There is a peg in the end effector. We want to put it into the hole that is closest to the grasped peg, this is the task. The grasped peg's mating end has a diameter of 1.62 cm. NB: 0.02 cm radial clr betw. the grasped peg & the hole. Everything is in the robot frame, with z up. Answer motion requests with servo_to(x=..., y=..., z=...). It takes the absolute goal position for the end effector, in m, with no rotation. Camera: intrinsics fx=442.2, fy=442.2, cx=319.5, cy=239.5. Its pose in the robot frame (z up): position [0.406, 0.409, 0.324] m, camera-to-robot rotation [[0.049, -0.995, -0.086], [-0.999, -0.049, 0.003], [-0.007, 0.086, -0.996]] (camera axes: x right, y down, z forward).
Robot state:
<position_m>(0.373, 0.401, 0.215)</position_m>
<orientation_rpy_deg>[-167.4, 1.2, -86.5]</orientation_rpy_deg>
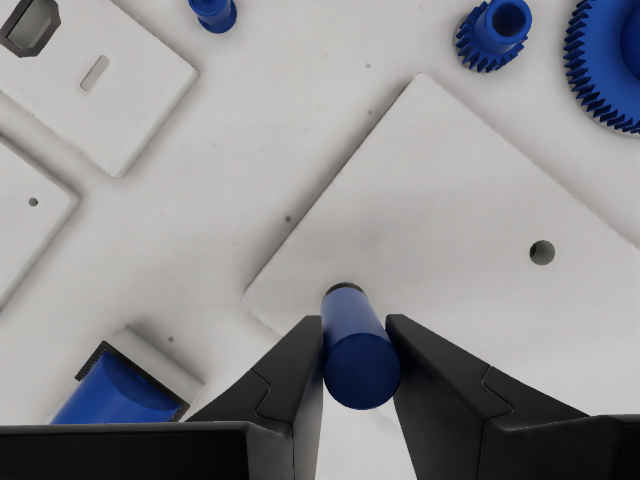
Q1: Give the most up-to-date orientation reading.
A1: [-167.4, 1.2, -86.5]

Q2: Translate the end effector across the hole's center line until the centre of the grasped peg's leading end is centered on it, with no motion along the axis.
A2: servo_to(x=0.370, y=0.400, z=0.215)

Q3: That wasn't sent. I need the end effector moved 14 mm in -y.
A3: servo_to(x=0.373, y=0.387, z=0.215)
